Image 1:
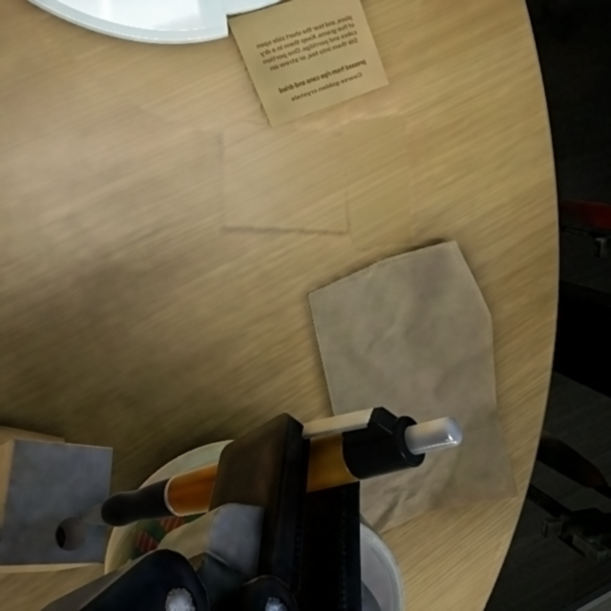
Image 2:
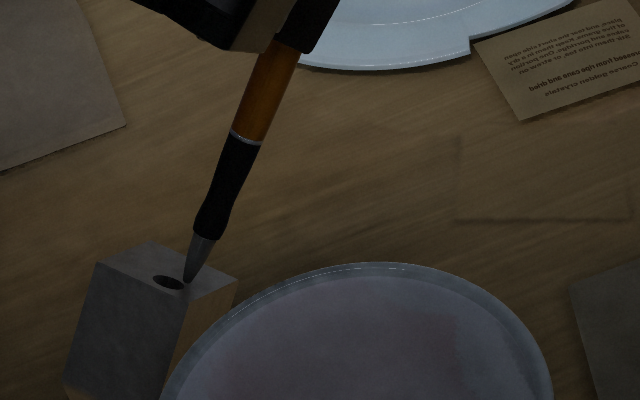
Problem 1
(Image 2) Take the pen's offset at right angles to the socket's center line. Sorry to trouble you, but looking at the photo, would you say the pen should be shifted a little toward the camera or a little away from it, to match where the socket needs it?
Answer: toward
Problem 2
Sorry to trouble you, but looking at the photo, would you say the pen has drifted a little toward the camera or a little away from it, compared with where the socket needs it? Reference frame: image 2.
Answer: away
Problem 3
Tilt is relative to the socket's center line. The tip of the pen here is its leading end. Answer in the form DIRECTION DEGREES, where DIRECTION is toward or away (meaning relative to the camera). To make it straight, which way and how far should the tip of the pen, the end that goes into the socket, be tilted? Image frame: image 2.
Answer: toward 2
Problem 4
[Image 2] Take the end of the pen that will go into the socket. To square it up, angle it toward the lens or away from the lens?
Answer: Toward the lens
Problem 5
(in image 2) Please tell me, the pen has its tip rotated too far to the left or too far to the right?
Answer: Too far to the left.
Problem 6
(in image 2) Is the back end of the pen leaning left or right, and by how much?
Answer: Right, 5°
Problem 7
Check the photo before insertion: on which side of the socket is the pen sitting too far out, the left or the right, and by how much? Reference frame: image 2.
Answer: The right, 5.3 mm
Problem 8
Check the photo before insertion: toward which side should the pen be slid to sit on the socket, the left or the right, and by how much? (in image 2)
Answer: The left, 5.3 mm
